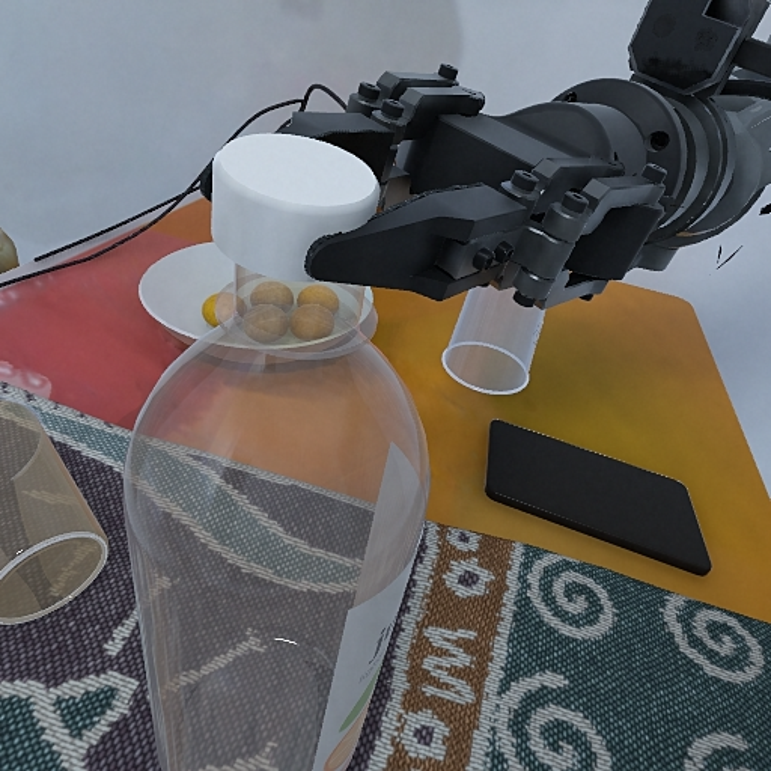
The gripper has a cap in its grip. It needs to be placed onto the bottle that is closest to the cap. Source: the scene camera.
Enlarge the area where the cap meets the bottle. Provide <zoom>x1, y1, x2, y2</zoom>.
<zoom>40, 70, 380, 410</zoom>
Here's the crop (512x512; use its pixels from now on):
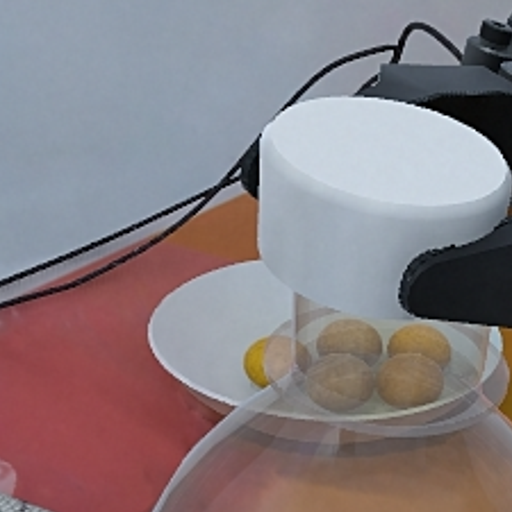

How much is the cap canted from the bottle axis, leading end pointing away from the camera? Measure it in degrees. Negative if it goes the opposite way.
7

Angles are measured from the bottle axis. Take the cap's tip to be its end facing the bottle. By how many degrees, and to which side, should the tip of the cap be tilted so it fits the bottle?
2° to the right

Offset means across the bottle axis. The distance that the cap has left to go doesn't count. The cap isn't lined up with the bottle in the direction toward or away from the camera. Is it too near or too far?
Too near
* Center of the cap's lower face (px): (378, 252)
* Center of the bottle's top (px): (389, 353)
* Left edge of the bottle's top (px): (264, 339)
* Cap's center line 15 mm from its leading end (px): (391, 150)
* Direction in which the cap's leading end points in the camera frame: [-0.21, 0.71, 0.67]

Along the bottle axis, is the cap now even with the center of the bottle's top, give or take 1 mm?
No
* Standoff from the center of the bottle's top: 16.5 mm
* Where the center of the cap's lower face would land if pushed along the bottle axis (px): (370, 355)
